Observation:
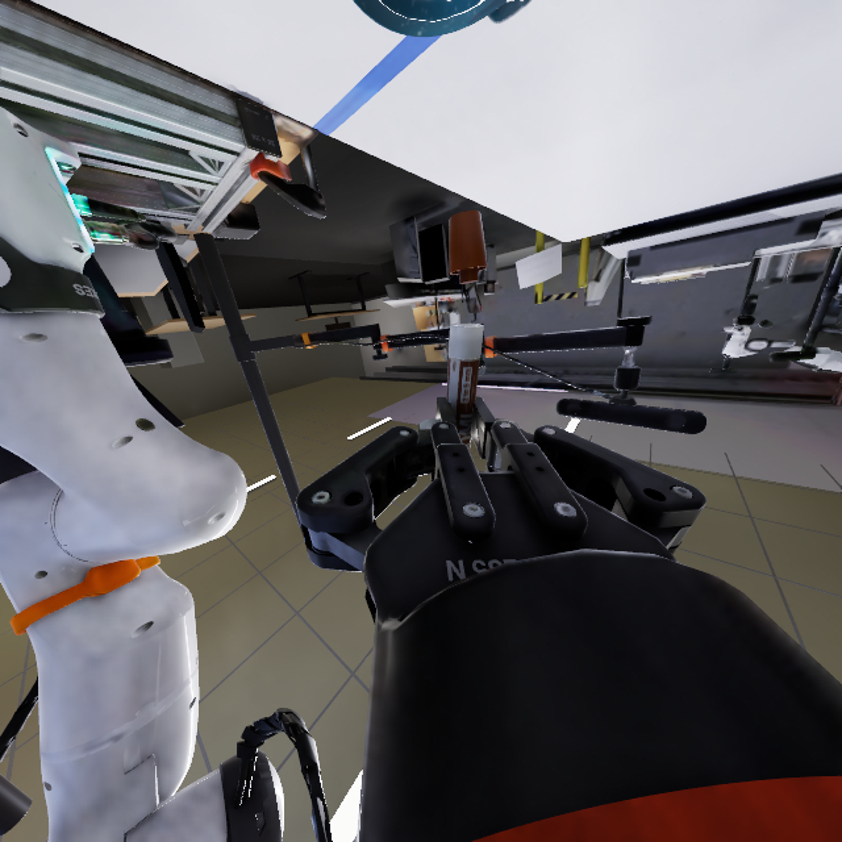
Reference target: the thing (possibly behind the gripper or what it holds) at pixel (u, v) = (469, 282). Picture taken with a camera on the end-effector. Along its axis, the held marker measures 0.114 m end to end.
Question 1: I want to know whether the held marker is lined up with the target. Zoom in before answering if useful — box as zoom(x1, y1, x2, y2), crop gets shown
zoom(360, 260, 510, 410)
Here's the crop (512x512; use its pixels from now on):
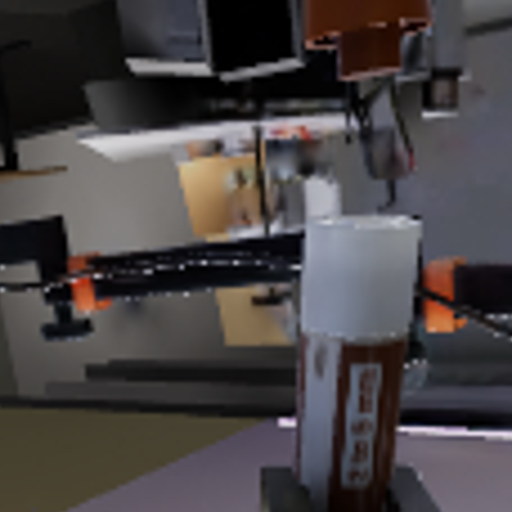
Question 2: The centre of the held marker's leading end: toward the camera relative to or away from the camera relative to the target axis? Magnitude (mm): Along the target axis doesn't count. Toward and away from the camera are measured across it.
Unclear from this view: probably between 6 mm toward and 23 mm away. I'd look again from closer, or from another side.
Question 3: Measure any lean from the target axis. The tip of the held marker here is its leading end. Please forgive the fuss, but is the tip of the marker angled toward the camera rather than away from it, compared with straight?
Yes
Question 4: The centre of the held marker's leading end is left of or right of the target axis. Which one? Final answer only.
Left
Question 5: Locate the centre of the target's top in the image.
(370, 74)
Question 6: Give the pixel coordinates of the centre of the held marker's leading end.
(363, 219)
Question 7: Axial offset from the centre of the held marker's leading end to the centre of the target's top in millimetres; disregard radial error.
20 mm
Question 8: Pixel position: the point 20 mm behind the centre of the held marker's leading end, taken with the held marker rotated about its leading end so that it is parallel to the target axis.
(372, 348)
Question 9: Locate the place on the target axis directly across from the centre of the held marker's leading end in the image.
(380, 217)
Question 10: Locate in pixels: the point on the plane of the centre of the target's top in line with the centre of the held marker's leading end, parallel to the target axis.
(353, 77)
